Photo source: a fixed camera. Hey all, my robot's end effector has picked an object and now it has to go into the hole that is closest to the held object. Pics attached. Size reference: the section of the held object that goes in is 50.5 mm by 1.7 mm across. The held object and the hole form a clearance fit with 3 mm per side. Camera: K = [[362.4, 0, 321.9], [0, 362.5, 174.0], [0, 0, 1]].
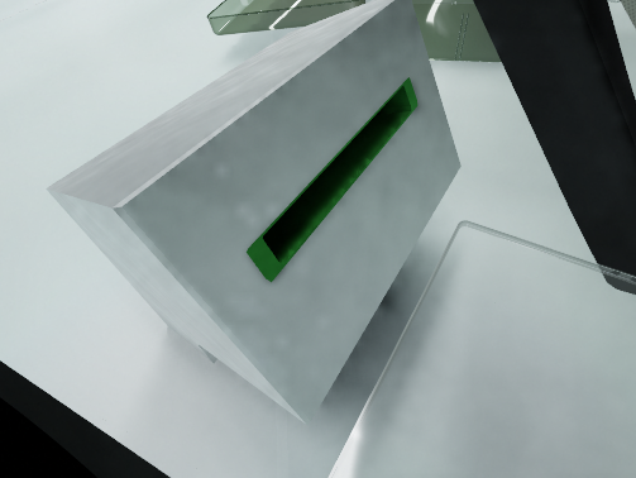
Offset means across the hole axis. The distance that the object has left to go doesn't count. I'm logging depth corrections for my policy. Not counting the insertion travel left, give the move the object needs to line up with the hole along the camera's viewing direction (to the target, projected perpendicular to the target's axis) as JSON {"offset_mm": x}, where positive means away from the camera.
{"offset_mm": 8.8}

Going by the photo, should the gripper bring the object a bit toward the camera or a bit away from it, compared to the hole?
A bit away from the camera, 8.8 mm.

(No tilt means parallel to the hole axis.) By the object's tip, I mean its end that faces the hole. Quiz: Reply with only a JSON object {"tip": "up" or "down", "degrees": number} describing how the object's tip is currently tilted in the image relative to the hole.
{"tip": "up", "degrees": 12}

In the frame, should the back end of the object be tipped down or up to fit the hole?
up

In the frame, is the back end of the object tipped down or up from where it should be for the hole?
down

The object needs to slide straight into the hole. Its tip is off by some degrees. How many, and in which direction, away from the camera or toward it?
14 degrees, toward the camera.

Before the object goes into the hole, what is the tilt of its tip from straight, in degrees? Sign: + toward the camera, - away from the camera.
+14°

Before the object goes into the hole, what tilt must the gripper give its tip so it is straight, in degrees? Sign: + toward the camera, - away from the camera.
-14°

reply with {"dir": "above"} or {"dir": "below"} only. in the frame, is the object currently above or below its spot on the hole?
{"dir": "below"}
